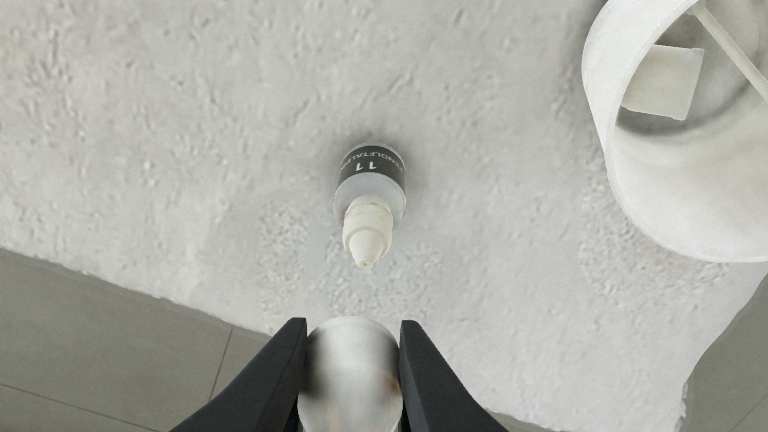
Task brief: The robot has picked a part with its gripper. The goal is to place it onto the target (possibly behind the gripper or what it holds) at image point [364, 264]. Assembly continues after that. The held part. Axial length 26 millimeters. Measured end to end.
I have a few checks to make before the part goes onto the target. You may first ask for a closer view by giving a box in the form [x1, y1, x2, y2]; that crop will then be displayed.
[180, 162, 450, 432]
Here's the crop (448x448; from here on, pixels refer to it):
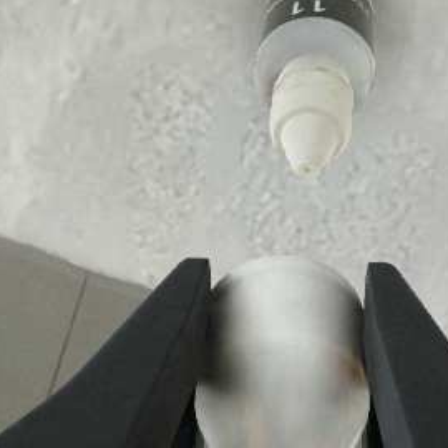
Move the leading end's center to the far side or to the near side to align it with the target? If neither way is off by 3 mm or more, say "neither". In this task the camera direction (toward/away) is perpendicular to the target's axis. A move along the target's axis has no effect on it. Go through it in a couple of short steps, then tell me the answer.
Leading end at (283, 321), target at (306, 170)
Gap along the axis ≈ 35.5 mm
Pushed straight on, it lands at (307, 157)
Its miss has a component of 12.9 px to the near side
Scale that way ≈ 5.46 px/mm
Offset = 12.9 / 5.46 = 2.4 mm
Answer: neither
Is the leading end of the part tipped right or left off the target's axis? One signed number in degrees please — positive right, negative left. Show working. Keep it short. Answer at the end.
Leading end at (283, 321)
10 mm back along its center line: (283, 378)
If it were straight, that would be at (274, 385)
The difference has a component of 8.0 px right
At about 9.07 px/mm, that's 8.0 / 9.07 = 0.9 mm
Its back end leans asin(0.9 / 10) = 5° that way, so its leading end points left
Answer: -5
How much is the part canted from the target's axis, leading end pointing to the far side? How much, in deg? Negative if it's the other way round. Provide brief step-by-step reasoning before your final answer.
If it were straight, the part would be seen about 43° from end-on
It's seen about 37° from end-on
Its back end leans 43 - 37 = 6° to the near side, so its leading end points to the far side
Answer: 6
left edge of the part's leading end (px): (201, 314)
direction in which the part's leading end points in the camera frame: [-0.05, -0.40, 0.91]
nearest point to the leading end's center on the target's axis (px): (282, 336)
